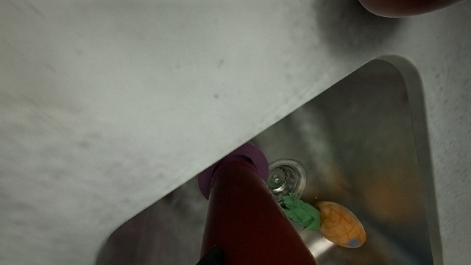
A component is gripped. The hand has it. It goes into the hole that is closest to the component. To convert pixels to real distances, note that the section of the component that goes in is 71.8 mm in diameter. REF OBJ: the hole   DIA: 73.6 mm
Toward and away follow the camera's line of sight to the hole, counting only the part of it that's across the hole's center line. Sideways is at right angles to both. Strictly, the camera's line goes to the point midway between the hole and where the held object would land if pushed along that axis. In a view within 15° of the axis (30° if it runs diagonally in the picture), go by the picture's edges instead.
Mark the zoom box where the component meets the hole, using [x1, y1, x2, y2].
[110, 55, 320, 265]
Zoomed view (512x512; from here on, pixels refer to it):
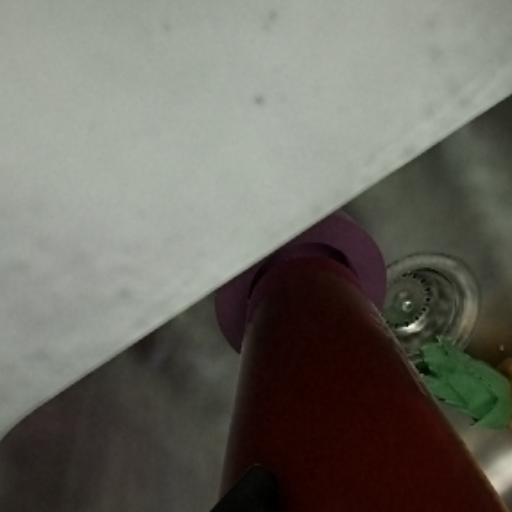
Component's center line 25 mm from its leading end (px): (312, 334)
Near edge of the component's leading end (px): (286, 259)
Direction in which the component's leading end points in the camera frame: [-0.13, -0.28, 0.95]
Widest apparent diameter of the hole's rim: 115 px
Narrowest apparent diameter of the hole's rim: 99 px
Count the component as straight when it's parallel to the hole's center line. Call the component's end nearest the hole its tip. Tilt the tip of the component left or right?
Left
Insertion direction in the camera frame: [-0.22, -0.23, 0.95]
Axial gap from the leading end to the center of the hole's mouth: 17.0 mm
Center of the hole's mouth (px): (305, 295)
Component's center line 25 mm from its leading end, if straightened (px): (317, 332)
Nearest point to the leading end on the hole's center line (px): (312, 310)
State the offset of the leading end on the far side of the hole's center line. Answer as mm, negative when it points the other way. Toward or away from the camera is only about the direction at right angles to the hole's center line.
-3.7
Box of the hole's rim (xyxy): [248, 242, 359, 346]
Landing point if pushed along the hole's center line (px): (300, 292)
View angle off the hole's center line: 32°
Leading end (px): (306, 306)
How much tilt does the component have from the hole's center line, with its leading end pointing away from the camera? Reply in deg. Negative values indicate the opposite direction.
-1
